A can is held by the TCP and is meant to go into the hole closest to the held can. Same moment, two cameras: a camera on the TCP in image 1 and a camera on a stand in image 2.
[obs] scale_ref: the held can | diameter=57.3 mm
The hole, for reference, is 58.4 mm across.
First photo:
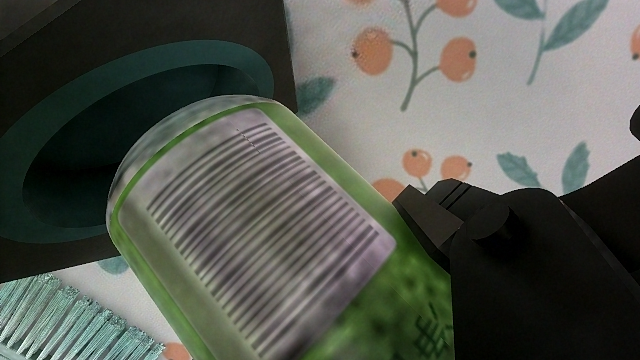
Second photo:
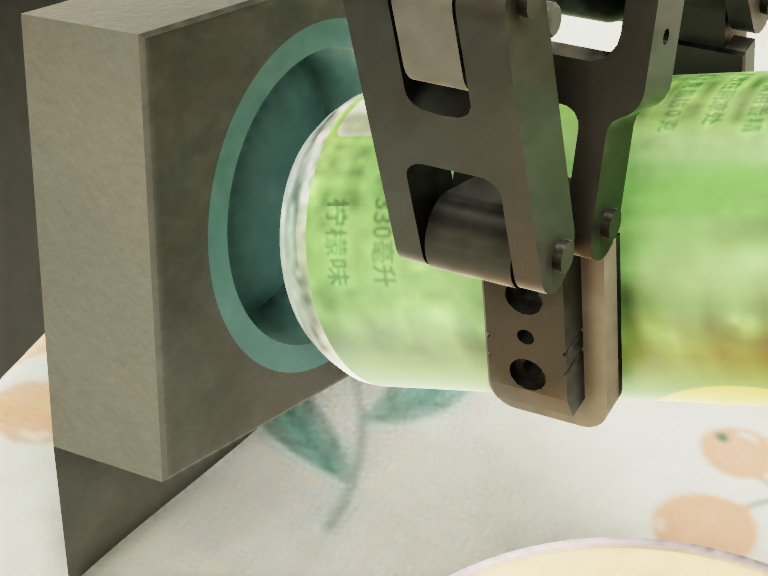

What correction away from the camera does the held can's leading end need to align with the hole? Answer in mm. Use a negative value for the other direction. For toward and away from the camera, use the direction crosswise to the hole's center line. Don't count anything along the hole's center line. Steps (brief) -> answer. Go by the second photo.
The second photo: leading end at [352, 237], hole at [322, 197]
The first photo: leading end at [206, 163], hole at [173, 153]
Let g be the gap along the axis, d the offset away from the second photo's camera, and s the offset downward in the second photo
s ≈ 6.3 mm
In the second photo it looks 7.3 mm out along the axis: 0.82 g + 0.57 d - 0.01 s = 7.3
In the first photo it looks 5.3 mm across the axis (right is positive): 0.99 d - 0.16 s = 5.3
Solving: g = 4.6 mm, d = 6.4 mm
=> -6.4

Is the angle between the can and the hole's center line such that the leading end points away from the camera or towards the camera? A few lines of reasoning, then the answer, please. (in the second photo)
If it were straight, the can would be seen about 56° from end-on
It's seen about 55° from end-on
Its rear end leans 56 - 55 = 1° towards the camera, so its leading end points away from the camera
=> away

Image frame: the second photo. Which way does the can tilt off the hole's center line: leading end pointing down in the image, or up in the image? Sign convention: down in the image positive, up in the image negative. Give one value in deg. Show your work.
Leading end at [352, 237]
50 mm back along its center line: [579, 238]
If it were straight, that would be at [575, 288]
The difference has a component of 50.3 px up in the image
At about 5.51 px/mm, that's 50.3 / 5.51 = 9.1 mm
Its rear end leans asin(9.1 / 50) = 10° that way, so its leading end points down in the image
=> +10
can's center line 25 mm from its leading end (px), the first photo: [259, 224]
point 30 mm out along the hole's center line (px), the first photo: [245, 239]
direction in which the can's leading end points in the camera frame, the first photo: [-0.69, -0.68, 0.24]
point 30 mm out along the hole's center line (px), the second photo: [452, 226]
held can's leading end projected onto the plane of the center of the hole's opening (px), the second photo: [333, 233]
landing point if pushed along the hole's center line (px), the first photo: [196, 152]
